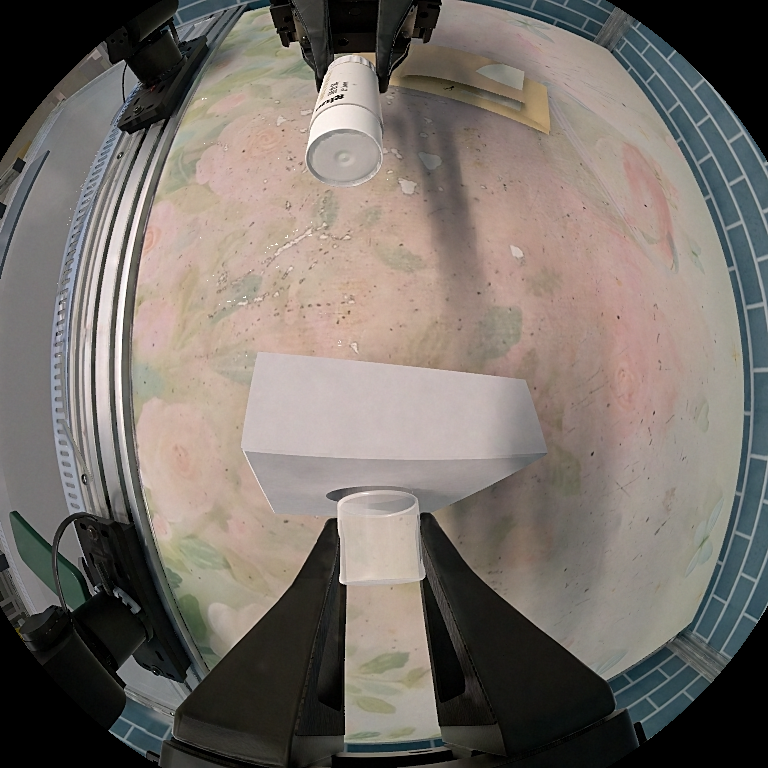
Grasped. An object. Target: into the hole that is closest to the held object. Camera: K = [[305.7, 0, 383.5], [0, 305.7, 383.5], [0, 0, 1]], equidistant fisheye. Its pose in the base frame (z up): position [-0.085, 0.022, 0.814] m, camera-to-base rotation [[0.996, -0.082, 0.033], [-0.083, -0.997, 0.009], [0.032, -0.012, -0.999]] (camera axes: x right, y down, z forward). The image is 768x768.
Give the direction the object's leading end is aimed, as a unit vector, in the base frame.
[0.02, 0.76, -0.65]

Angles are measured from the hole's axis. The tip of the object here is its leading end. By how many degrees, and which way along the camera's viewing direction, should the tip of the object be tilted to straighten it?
8.7° toward the camera

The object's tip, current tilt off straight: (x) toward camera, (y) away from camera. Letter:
y

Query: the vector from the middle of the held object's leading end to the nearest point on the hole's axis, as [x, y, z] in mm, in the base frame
[-2.7, -1.2, -2.1]

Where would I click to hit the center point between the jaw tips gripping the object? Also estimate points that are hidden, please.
[379, 528]

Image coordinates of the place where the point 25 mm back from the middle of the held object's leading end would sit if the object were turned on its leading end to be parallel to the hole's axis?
[382, 581]

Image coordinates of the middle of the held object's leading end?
[377, 504]

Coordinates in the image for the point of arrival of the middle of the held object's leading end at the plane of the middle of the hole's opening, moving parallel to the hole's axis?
[377, 493]

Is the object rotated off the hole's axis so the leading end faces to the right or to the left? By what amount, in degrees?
right, 0.3°

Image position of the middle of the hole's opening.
[369, 495]

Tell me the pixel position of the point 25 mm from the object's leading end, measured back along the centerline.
[382, 581]

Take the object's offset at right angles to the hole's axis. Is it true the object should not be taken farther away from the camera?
No

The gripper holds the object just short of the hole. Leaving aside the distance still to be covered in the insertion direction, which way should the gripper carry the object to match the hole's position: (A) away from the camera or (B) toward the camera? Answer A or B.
A

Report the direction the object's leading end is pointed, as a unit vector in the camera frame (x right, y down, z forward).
[-0.06, -0.75, 0.66]

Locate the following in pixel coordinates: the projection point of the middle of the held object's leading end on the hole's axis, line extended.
[369, 506]

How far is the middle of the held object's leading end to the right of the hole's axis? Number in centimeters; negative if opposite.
0.3

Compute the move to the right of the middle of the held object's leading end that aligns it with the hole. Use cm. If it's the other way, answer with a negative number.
-0.3
